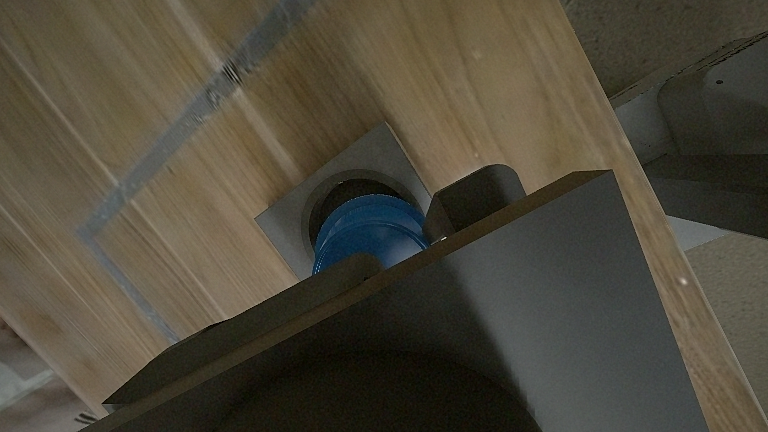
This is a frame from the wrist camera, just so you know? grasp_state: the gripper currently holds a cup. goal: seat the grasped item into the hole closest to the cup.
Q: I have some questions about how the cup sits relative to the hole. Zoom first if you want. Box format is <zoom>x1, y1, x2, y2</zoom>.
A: <zoom>180, 110, 450, 380</zoom>
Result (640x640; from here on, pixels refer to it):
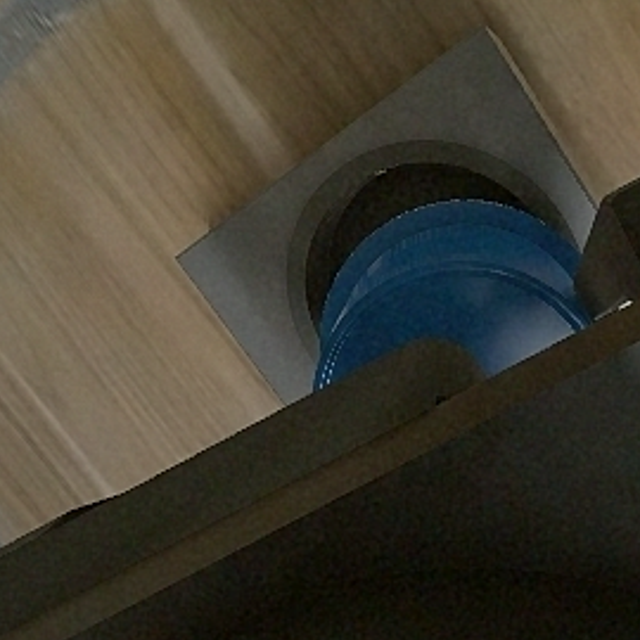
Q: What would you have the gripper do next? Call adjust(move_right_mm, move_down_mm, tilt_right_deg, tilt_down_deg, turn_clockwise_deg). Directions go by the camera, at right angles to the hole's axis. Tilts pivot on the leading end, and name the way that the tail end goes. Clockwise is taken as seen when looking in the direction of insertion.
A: adjust(-13.4, -8.8, -11, 6, 0)
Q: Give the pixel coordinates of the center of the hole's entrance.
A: (430, 297)
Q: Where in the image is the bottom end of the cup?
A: (466, 341)
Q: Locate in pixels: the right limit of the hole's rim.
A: (566, 305)
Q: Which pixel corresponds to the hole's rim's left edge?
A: (305, 290)
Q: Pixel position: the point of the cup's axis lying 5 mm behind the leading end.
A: (466, 347)
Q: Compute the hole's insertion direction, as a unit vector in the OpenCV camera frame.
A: [0.17, -0.24, 0.96]
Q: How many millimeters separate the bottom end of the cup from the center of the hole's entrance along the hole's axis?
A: 11.1 mm
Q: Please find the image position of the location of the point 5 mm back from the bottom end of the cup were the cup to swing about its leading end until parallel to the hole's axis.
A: (462, 349)
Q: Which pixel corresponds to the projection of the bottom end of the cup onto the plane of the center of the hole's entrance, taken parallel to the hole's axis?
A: (473, 327)
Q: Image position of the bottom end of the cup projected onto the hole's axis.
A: (420, 310)
